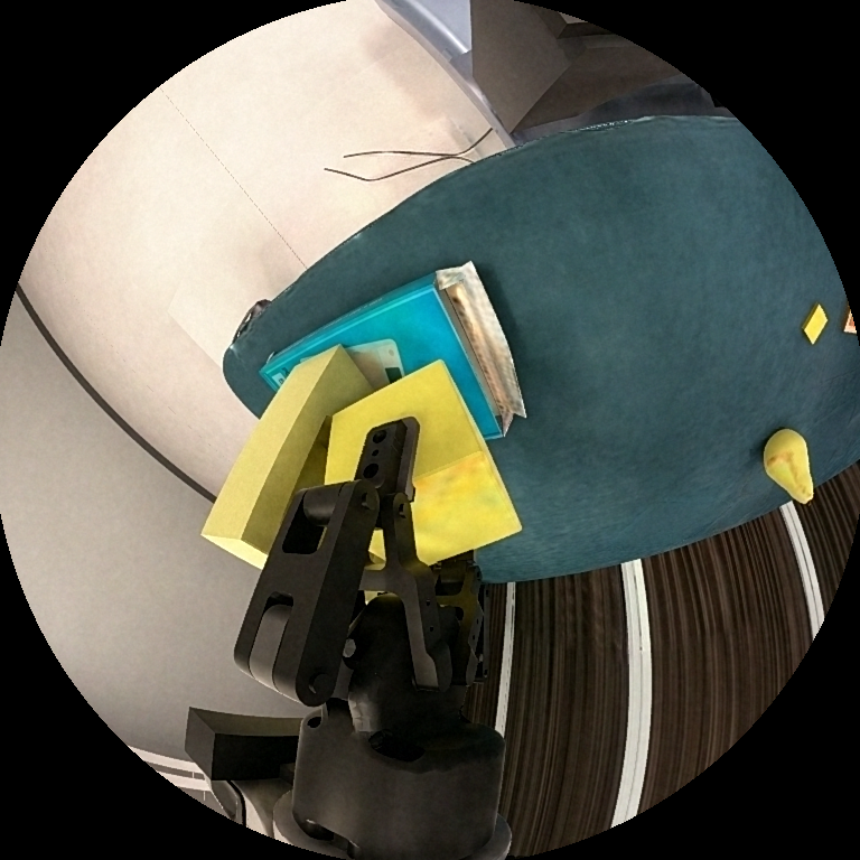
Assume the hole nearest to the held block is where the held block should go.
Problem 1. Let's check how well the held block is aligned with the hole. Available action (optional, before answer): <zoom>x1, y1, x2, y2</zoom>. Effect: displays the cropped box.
<zoom>190, 310, 530, 650</zoom>
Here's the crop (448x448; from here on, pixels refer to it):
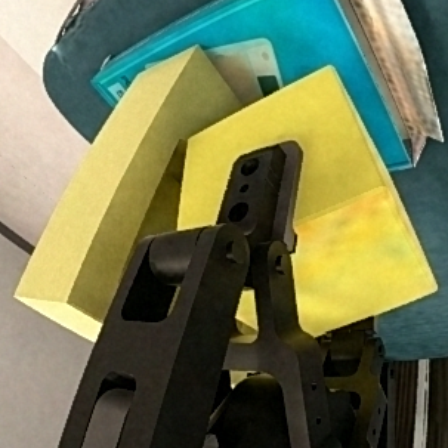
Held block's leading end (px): (232, 246)
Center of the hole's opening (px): (206, 250)
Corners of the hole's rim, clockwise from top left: (180, 135), (264, 226), (236, 353), (116, 285)
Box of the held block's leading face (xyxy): [170, 139, 284, 348]
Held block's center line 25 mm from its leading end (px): (283, 224)
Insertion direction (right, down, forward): [-0.90, 0.21, 0.39]
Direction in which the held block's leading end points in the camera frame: [-0.89, 0.43, 0.16]
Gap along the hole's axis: 14.7 mm
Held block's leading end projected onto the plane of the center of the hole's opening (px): (206, 249)
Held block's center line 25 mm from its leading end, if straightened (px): (283, 240)
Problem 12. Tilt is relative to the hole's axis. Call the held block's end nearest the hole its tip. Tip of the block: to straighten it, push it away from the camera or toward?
Away
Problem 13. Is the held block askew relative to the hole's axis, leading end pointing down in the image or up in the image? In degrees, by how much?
15° down
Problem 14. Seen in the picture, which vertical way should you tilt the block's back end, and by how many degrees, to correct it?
Down, 15°
